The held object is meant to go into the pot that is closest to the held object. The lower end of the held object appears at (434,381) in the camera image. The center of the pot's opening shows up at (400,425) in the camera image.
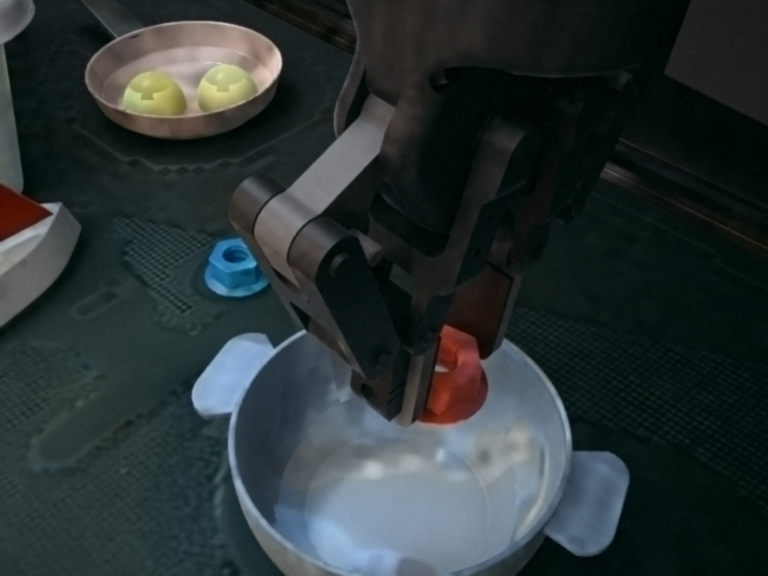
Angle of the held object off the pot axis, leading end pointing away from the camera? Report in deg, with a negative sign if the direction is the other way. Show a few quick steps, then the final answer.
Leading end at (434,381)
10 mm back along its center line: (439,360)
If it were straight, that would be at (436,359)
The difference has a component of 1.2 px closer to the camera
At about 2.47 px/mm, that's 1.2 / 2.47 = 0.5 mm
Its top leans asin(0.5 / 10) = 3° that way, so its leading end points farther from the camera
=> 3

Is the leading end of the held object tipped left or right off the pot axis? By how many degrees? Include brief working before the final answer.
Leading end at (434,381)
10 mm back along its center line: (439,360)
If it were straight, that would be at (436,359)
The difference has a component of 3.1 px right
At about 3.34 px/mm, that's 3.1 / 3.34 = 0.9 mm
Its top leans asin(0.9 / 10) = 5° that way, so its leading end points left
=> left, 5 deg

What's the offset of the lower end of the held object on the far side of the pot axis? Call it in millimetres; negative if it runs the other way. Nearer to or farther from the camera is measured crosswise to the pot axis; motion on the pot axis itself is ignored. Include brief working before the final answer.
Leading end at (434,381), pot at (400,425)
Gap along the axis ≈ 31.0 mm
Pushed straight in, it lands at (429,442)
Its miss has a component of 15.2 px closer to the camera
Scale that way ≈ 2.39 px/mm
Offset = 15.2 / 2.39 = 6.4 mm
=> -6.4
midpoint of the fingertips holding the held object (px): (431,356)
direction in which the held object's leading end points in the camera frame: [-0.10, 0.69, 0.72]
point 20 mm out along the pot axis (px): (401,386)
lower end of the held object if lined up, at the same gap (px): (402,364)
